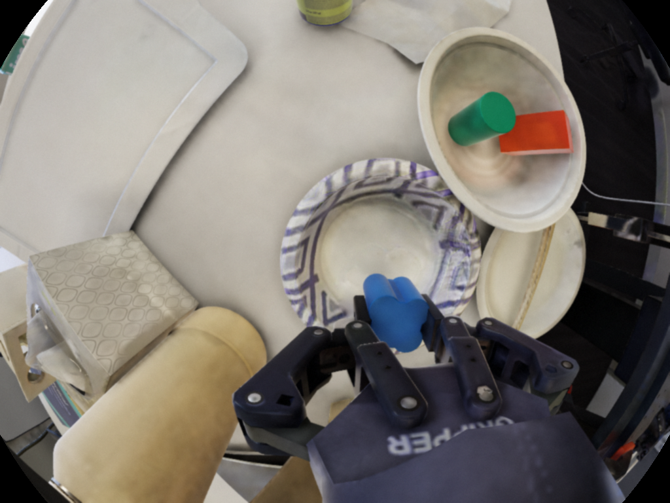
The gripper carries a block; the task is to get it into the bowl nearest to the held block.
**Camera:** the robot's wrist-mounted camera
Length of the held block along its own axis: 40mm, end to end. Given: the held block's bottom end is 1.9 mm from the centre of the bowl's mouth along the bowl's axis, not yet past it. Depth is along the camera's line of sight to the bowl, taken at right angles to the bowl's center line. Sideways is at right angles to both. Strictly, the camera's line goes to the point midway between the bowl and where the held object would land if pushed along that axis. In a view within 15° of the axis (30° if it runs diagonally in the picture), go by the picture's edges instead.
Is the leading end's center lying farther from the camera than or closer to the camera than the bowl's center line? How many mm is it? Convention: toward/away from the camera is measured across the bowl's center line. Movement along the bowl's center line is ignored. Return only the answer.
Farther, 19.0 mm
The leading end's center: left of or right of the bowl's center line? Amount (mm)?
Left, 9.4 mm
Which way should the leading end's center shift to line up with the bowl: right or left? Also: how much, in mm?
Right, 9.4 mm
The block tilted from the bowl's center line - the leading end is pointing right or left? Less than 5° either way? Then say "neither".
neither
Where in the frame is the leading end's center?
(386, 299)
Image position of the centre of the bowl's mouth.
(387, 269)
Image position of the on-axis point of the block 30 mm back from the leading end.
(394, 318)
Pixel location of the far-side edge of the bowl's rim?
(417, 339)
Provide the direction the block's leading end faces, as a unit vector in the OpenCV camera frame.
[0.02, -0.22, 0.98]
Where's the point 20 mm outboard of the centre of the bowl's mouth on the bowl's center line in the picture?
(392, 278)
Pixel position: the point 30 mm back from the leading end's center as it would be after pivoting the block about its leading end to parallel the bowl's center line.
(393, 318)
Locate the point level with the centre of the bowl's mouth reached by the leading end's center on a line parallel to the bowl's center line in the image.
(385, 298)
